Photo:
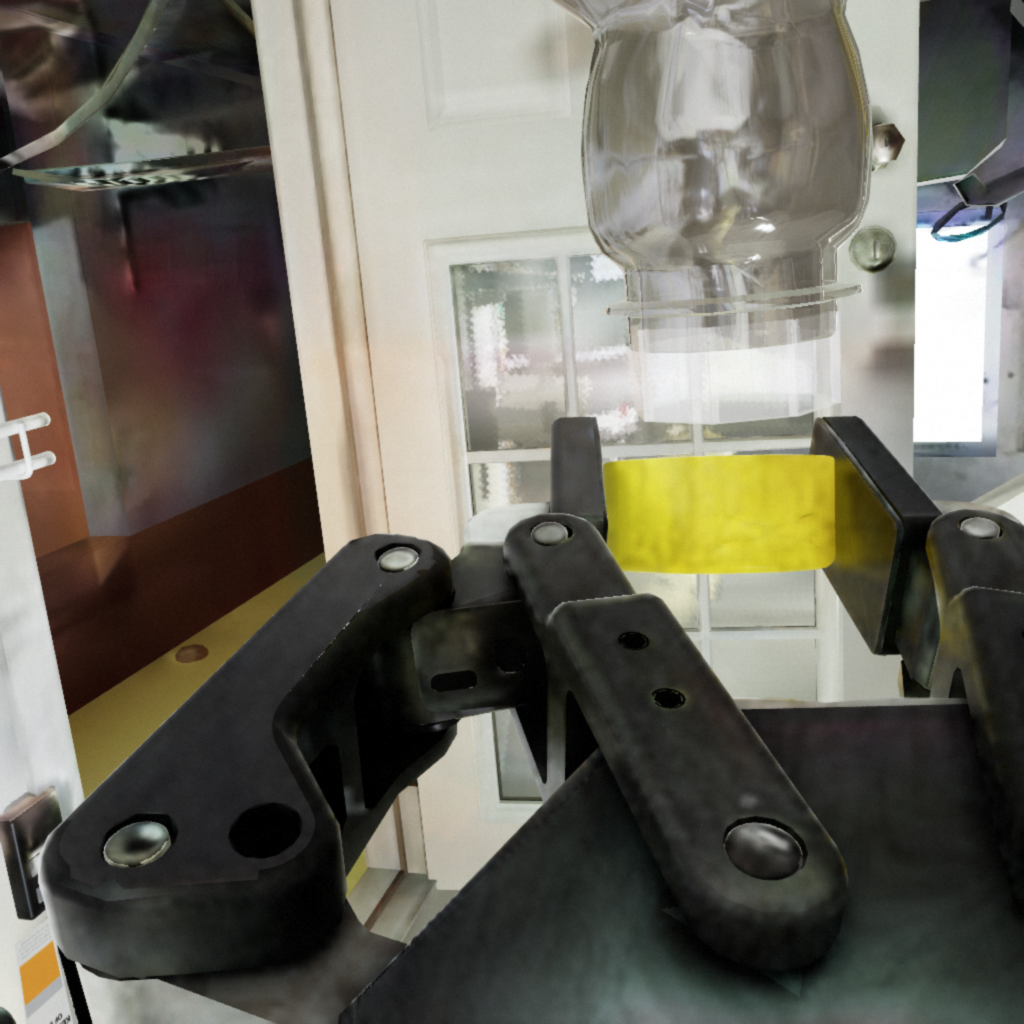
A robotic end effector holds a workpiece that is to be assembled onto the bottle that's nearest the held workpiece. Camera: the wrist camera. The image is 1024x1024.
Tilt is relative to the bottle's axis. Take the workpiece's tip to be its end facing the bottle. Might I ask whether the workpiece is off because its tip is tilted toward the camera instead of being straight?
No
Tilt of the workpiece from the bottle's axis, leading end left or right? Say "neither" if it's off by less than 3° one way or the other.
neither
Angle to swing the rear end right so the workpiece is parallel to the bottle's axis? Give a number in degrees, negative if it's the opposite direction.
1
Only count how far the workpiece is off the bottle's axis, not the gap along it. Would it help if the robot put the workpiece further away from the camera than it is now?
No
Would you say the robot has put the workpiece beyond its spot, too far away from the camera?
Yes
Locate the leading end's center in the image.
(716,460)
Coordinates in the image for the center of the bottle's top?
(734,407)
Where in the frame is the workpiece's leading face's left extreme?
(602,463)
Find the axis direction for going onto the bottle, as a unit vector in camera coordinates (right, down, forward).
[-0.08, -0.97, -0.23]
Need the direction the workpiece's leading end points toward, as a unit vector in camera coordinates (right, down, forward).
[-0.02, -1.00, -0.01]
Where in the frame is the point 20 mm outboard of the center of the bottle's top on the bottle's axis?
(738,542)
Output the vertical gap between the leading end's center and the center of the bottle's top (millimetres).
8.9
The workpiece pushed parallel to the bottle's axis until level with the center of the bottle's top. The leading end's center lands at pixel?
(713,402)
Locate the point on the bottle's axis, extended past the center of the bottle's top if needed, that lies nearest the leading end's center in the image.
(736,468)
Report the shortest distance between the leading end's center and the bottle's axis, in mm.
7.3
